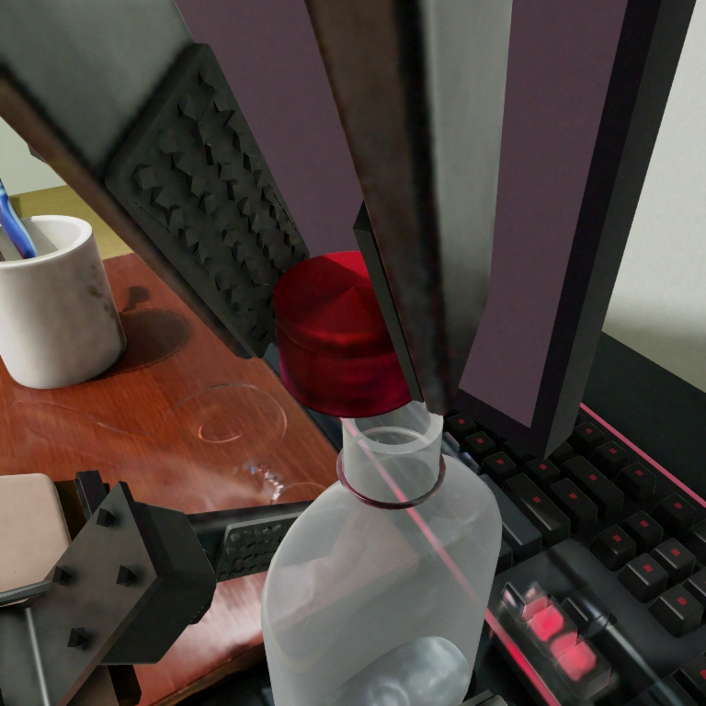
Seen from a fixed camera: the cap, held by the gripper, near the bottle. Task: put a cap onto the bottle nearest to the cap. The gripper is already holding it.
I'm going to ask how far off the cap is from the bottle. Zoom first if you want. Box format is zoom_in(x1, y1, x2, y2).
zoom_in(200, 150, 620, 570)
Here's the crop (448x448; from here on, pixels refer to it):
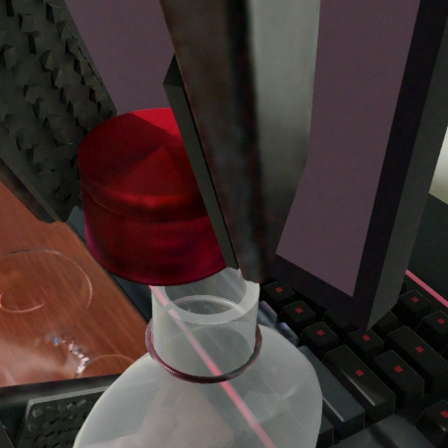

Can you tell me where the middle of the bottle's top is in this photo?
[205, 285]

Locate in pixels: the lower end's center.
[166, 229]

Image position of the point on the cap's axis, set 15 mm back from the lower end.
[164, 160]

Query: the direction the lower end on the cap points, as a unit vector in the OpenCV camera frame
[0.02, 0.80, 0.60]

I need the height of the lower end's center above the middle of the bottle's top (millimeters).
28.9 mm

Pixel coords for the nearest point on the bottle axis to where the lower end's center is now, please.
[208, 181]

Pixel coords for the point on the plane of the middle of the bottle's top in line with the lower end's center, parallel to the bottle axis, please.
[168, 337]

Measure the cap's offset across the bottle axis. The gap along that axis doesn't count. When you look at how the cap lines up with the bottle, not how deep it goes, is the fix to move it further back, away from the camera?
Yes

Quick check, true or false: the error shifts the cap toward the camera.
True
